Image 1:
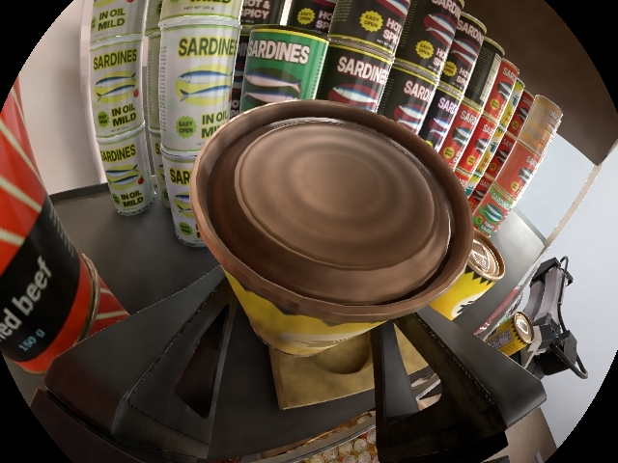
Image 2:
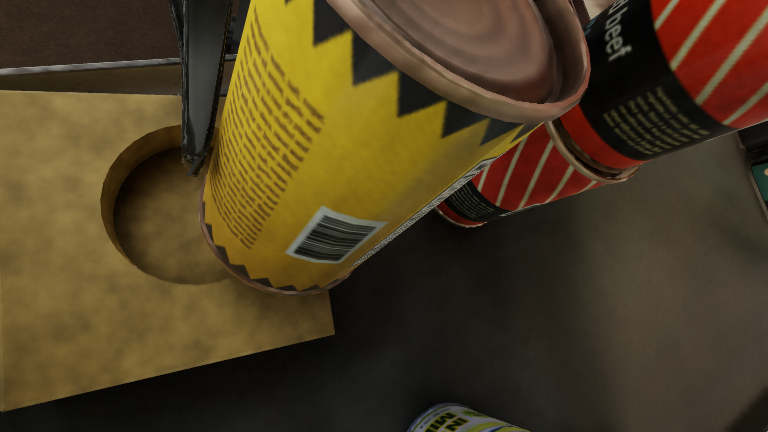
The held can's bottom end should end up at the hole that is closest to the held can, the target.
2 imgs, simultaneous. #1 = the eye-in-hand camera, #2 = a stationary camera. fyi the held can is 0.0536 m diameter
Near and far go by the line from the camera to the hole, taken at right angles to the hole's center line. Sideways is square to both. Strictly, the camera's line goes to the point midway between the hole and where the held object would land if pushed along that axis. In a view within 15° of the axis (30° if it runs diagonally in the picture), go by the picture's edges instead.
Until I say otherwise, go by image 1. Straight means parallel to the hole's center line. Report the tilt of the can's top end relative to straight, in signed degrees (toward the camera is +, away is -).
+14°
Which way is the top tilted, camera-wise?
Toward the camera.
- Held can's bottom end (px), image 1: (300, 303)
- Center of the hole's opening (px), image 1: (341, 329)
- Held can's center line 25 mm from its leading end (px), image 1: (306, 286)
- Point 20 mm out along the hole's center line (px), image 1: (354, 313)
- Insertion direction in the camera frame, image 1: [-0.21, 0.72, 0.66]
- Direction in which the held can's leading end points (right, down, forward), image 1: [-0.13, 0.56, 0.82]
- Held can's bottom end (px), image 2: (291, 213)
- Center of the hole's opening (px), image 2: (199, 201)
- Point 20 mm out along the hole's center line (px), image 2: (199, 184)
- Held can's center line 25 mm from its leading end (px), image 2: (317, 173)
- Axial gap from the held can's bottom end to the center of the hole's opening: 18 mm
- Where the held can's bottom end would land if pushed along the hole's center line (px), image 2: (281, 224)
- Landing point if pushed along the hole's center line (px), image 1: (295, 318)
